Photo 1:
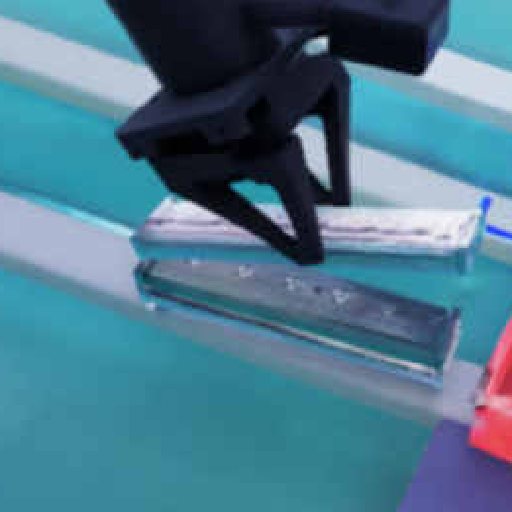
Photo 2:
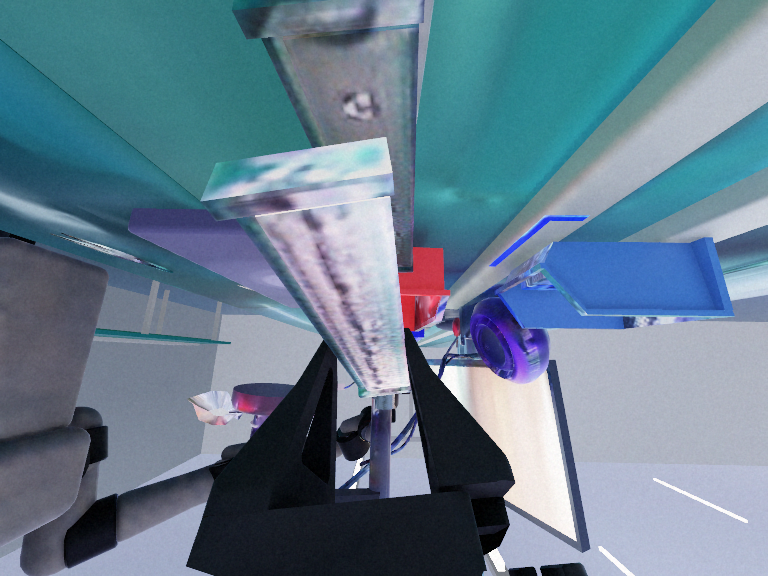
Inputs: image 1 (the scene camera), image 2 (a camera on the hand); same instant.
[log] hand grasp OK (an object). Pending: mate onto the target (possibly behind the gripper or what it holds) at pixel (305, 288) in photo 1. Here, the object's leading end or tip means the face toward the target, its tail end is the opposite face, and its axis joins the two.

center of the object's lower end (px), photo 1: (311, 243)
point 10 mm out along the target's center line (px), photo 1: (304, 278)
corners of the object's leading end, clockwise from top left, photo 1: (176, 216), (487, 227), (468, 275), (139, 258)
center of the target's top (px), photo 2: (383, 216)
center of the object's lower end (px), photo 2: (364, 325)
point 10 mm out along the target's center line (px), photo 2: (383, 234)
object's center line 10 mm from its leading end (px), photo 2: (366, 343)
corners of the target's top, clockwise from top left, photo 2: (280, 41), (420, 28), (412, 267), (373, 267)
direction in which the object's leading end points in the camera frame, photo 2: [-0.09, -0.83, 0.55]
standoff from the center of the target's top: 55.6 mm
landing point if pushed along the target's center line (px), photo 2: (368, 224)
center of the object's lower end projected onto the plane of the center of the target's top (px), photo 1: (312, 304)
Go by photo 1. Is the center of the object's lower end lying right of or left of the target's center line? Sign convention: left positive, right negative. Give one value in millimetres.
-4.0
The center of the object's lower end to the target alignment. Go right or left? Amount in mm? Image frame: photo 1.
4.0 mm left
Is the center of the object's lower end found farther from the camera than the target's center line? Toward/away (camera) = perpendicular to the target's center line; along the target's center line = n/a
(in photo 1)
no
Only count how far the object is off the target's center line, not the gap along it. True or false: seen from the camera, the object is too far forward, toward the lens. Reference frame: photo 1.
True
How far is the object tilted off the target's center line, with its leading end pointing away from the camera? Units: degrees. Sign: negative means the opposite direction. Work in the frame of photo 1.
-15
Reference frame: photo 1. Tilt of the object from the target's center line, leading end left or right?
right
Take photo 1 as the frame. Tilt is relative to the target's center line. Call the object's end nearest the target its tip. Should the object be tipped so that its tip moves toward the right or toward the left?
Its tip should move toward the left.
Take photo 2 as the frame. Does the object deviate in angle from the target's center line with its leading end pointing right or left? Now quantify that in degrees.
5° left
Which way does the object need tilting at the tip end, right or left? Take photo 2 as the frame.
Right
